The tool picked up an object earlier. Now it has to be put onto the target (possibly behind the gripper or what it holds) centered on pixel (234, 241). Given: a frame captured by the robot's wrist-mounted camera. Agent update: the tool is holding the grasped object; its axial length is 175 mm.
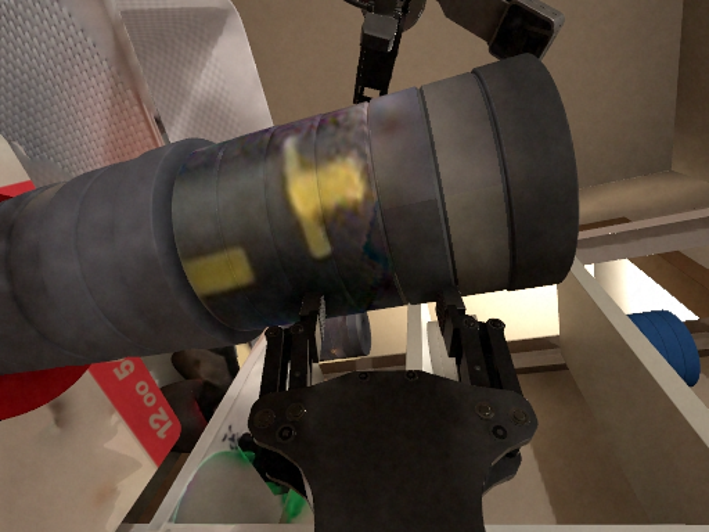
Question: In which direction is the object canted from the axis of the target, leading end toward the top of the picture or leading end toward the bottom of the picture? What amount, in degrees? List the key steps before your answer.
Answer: Leading end at (236,240)
50 mm back along its center line: (310,224)
If it were straight, that would be at (309,223)
The difference has a component of 0.6 px toward the bottom of the picture
At about 1.7 px/mm, that's 0.6 / 1.7 = 0.4 mm
Its tail end leans asin(0.4 / 50) = 0° that way
Answer: 0°

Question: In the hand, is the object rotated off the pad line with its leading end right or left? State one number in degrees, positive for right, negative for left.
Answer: -76

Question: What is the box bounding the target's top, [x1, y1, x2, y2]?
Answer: [153, 138, 282, 343]

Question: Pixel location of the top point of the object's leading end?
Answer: (212,148)

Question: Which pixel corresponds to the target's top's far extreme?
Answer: (277,231)

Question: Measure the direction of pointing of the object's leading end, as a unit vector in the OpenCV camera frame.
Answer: [-0.96, 0.18, 0.23]

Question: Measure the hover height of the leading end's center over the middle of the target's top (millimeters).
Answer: 1.8 mm

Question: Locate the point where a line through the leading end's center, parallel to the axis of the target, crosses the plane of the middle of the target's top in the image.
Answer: (234,240)

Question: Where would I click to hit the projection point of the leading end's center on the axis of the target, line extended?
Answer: (236,240)
